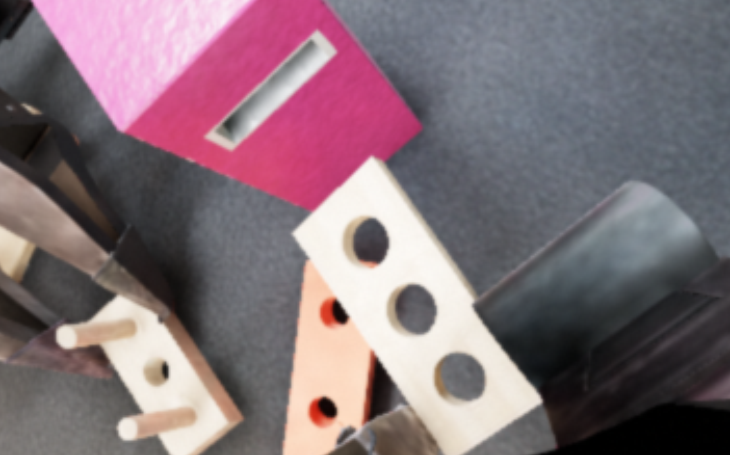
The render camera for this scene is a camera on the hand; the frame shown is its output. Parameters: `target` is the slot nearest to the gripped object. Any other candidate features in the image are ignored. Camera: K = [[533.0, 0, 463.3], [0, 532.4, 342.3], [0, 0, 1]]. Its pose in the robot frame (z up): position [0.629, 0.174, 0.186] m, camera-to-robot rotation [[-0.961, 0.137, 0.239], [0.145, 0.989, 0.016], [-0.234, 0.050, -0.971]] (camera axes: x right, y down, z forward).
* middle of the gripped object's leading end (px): (335, 196)
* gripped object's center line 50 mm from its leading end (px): (452, 363)
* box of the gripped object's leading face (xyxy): [291, 155, 381, 233]
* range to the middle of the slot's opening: 15.2 cm
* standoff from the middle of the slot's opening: 29.3 mm
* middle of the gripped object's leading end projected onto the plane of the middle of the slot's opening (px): (270, 105)
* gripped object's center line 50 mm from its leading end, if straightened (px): (453, 362)
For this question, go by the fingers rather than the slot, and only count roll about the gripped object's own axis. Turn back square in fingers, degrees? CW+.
+8°
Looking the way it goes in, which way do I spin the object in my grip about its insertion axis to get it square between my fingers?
Clockwise
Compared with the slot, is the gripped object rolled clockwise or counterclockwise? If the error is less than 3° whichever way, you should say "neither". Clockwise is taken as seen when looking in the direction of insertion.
counterclockwise
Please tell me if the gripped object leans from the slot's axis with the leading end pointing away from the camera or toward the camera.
toward
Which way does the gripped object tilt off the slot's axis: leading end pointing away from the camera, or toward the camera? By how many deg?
toward, 2°
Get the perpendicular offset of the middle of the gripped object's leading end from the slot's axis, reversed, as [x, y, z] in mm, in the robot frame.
[-2.1, -1.1, 2.6]
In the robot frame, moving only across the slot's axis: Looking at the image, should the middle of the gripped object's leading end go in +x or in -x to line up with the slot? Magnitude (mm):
-x, 2.1 mm
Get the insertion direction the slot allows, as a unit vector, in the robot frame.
[0.47, -0.88, 0.00]
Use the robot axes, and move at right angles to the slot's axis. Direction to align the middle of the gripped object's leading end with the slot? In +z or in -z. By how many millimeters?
+z, 2.6 mm
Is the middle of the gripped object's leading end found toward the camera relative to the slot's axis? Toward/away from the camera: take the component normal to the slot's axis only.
no
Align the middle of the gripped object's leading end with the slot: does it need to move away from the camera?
no
